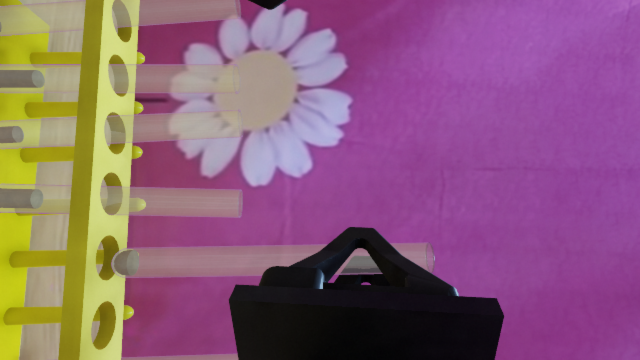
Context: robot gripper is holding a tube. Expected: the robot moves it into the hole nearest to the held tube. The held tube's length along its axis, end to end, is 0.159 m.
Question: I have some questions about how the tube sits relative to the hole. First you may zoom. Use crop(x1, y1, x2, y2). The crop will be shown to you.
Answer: crop(60, 180, 230, 350)
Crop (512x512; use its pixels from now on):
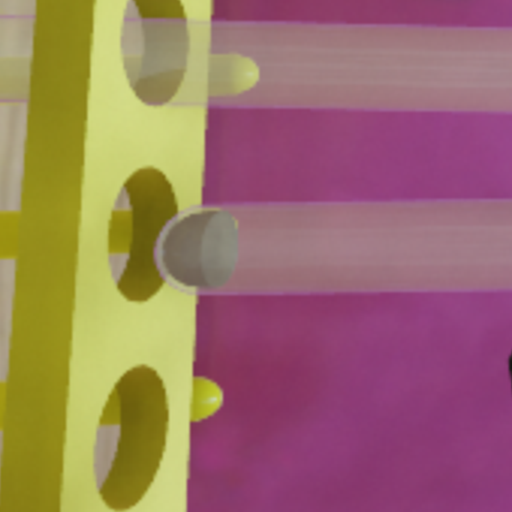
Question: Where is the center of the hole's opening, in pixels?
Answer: (145,233)
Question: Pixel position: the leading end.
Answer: (161,250)
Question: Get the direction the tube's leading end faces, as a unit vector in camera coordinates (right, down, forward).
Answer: [-1.00, 0.02, 0.02]
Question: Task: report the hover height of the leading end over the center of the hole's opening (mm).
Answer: 2.0 mm
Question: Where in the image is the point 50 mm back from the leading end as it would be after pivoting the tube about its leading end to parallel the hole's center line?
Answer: (460,241)
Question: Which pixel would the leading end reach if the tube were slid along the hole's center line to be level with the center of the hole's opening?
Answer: (149,250)
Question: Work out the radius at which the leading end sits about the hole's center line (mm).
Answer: 3.2 mm
